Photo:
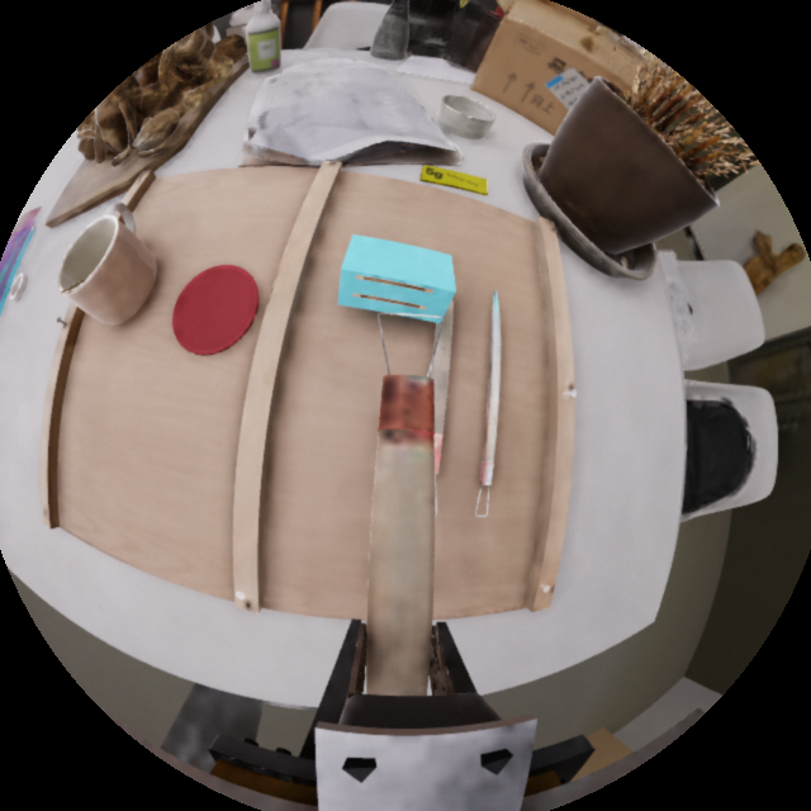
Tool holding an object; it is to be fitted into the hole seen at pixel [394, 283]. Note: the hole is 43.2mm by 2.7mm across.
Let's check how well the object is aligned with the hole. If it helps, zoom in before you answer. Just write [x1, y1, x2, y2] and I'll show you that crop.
[220, 220, 610, 610]
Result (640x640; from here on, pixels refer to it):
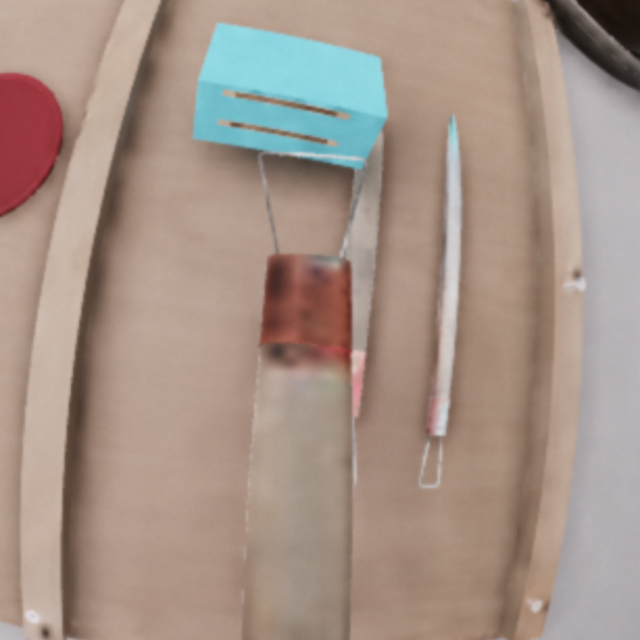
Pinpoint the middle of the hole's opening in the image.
[287, 103]
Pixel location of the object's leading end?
[313, 154]
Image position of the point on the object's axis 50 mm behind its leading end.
[309, 265]
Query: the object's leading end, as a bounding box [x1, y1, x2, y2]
[260, 150, 366, 159]
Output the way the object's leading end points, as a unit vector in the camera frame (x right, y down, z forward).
[0.04, -0.89, 0.46]
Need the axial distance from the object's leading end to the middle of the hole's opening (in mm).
25 mm
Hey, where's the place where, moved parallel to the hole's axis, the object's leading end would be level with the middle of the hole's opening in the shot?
[315, 112]
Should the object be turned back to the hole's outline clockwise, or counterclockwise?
clockwise
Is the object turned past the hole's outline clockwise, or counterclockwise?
counterclockwise
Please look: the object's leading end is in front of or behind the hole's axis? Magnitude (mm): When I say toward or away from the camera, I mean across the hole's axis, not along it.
behind, 4 mm
